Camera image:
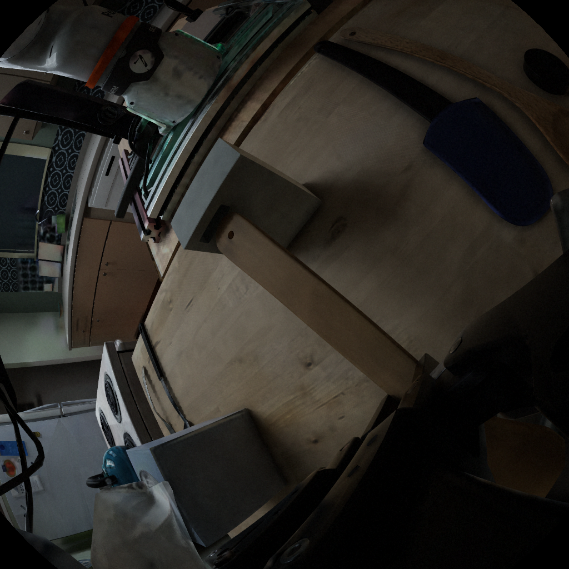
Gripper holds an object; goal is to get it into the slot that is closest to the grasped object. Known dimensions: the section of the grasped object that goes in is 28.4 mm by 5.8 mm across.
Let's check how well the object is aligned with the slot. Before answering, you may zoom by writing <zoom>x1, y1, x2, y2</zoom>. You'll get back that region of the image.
<zoom>190, 170, 360, 340</zoom>
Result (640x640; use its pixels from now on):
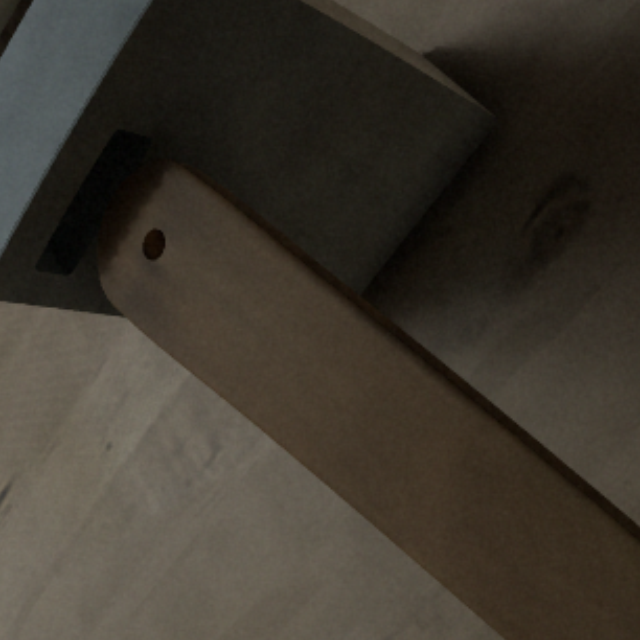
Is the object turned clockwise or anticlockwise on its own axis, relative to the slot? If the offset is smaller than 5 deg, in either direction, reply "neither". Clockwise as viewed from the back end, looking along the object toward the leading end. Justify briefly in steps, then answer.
Across its leading end, its midline runs from (104, 239) to (133, 175)
Matched to the slot, that would run from (103, 239) to (133, 175)
So it's rolled about 1° anticlockwise
Answer: neither
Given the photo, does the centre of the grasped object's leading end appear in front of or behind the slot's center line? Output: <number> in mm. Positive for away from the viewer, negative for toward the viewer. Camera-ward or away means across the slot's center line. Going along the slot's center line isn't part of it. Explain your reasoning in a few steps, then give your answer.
Leading end at (118, 207), slot at (91, 205)
Gap along the axis ≈ 0.8 mm
Pushed straight in, it lands at (116, 205)
Its miss has a component of 14.8 px away from the viewer
Scale that way ≈ 3.77 px/mm
Offset = 14.8 / 3.77 = 3.9 mm
Answer: +3.9
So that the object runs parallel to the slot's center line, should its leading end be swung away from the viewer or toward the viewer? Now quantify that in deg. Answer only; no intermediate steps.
3 deg toward
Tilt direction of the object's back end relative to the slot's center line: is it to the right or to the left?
right
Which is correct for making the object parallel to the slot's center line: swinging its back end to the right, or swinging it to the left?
left
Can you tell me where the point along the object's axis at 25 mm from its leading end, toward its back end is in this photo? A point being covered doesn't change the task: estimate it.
(197, 273)
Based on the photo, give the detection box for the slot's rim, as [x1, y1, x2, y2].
[32, 127, 155, 276]
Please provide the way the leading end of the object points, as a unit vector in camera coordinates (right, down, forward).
[-0.68, -0.58, 0.45]
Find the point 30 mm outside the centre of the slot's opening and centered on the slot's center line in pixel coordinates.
(166, 310)
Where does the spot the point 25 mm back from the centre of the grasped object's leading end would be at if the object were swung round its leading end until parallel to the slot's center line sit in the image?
(181, 293)
